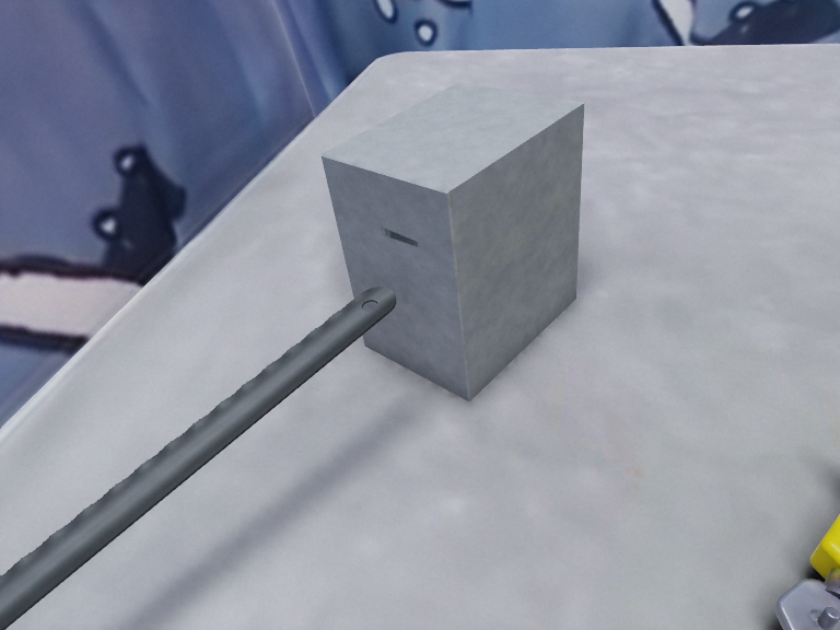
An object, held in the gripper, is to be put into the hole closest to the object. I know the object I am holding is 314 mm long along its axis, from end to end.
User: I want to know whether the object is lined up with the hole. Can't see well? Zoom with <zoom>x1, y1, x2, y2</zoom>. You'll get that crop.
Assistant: <zoom>300, 110, 600, 410</zoom>
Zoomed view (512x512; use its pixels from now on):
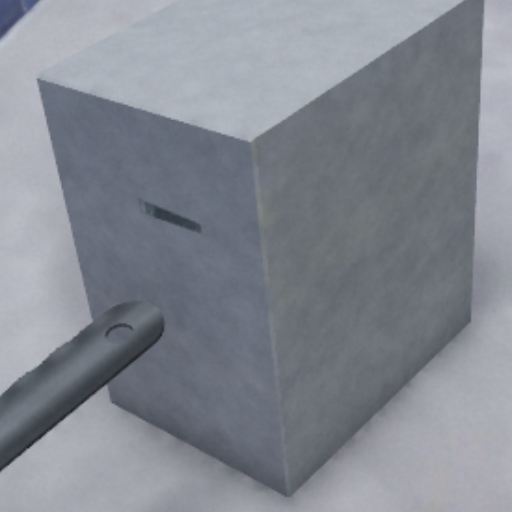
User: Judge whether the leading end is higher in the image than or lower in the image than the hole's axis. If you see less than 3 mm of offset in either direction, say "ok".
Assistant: lower
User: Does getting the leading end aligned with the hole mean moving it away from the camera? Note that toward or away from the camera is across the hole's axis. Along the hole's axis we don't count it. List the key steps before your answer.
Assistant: Leading end at (154, 307), hole at (172, 219)
Gap along the axis ≈ 13.8 mm
Pushed straight in, it lands at (218, 260)
Its miss has a component of 14.0 px toward the camera
Scale that way ≈ 3.9 px/mm
Offset = 14.0 / 3.9 = 3.6 mm
Answer: yes
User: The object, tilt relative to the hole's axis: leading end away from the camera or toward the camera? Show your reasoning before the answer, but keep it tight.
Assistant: If it were straight, the object would be seen about 58° from end-on
It's seen about 66° from end-on
Its back end leans 66 - 58 = 8° away from the camera, so its leading end points toward the camera
Answer: toward
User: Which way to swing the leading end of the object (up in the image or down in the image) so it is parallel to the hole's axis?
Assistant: down
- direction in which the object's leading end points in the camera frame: [0.69, -0.59, 0.42]
